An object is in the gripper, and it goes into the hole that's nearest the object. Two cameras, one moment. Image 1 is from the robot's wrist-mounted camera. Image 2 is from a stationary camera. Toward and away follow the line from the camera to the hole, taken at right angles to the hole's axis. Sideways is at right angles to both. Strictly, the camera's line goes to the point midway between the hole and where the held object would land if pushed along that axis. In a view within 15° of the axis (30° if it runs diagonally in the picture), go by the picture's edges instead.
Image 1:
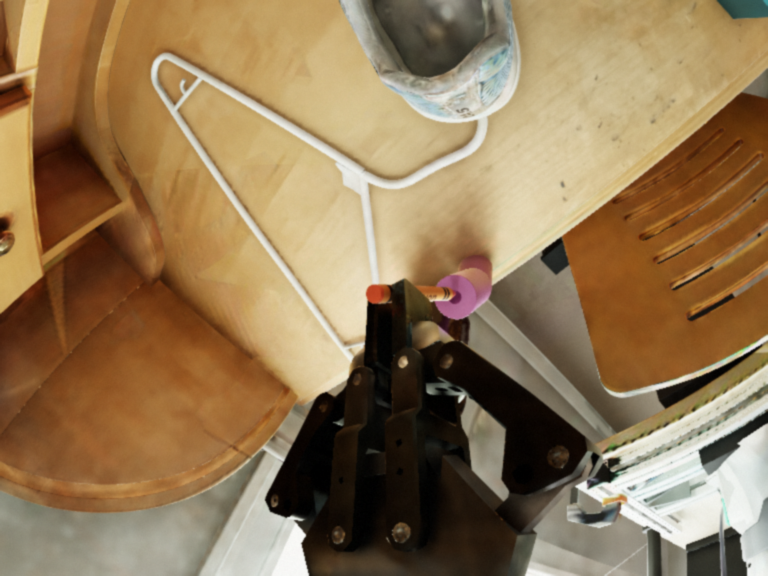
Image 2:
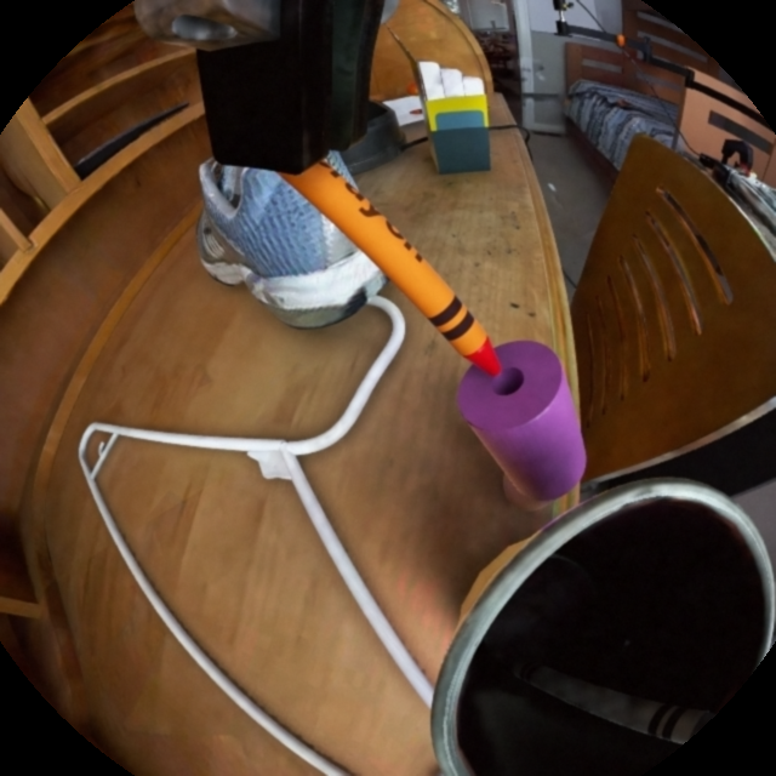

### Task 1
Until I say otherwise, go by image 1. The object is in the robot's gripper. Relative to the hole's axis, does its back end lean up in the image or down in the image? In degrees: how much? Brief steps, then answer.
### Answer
Leading end at [453, 293]
50 mm back along its center line: [417, 293]
If it were straight, that would be at [423, 309]
The difference has a component of 16.6 px up in the image
At about 1.97 px/mm, that's 16.6 / 1.97 = 8.4 mm
Its back end leans asin(8.4 / 50) = 10° that way, so its leading end points down in the image
So: Up, 10 degrees
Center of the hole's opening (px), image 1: [454, 297]
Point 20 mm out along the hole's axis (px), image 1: [444, 302]
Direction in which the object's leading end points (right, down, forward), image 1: [0.54, 0.01, 0.84]
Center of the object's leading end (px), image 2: [496, 372]
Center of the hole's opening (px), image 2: [507, 381]
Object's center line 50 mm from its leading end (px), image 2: [354, 215]
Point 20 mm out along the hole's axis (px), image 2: [475, 323]
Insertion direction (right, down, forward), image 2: [0.57, 0.60, 0.55]
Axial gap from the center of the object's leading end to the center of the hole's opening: 2.4 mm
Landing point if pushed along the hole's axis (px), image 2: [499, 378]
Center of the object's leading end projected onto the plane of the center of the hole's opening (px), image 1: [454, 293]
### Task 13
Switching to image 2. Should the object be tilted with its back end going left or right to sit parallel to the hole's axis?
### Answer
Right
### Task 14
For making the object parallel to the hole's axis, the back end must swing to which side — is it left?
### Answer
No
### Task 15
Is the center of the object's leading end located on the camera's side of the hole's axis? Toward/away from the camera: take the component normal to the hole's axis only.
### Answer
No
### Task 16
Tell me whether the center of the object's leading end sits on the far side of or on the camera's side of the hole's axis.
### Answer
Far side
